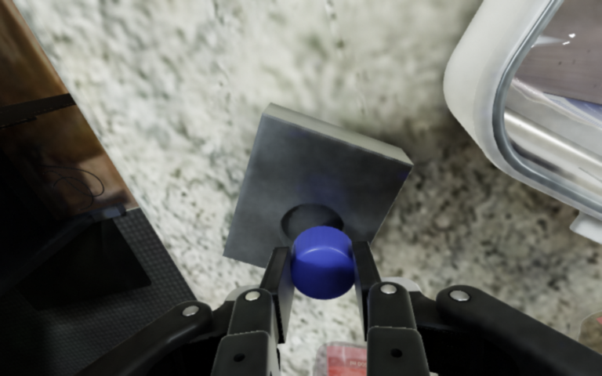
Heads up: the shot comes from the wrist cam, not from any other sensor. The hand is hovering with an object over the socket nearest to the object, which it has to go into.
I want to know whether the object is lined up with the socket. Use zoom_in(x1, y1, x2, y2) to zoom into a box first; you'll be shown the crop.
zoom_in(230, 130, 410, 310)
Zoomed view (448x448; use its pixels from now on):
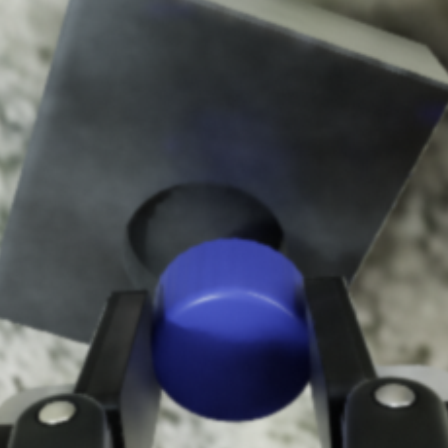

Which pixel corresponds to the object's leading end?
x=231, y=306

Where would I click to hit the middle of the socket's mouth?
x=203, y=254

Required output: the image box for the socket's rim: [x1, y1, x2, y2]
[122, 181, 286, 320]

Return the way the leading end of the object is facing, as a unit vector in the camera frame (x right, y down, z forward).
[0.06, -0.40, 0.92]

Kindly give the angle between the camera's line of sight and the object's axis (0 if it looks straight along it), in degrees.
35.4

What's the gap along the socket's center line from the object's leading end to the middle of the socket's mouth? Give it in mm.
15 mm

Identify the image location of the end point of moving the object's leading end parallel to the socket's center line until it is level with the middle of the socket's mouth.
x=231, y=262

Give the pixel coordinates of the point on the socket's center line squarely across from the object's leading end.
x=201, y=297

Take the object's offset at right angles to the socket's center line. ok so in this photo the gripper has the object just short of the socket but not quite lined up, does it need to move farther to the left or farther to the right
farther to the left

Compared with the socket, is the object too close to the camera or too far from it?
Too far
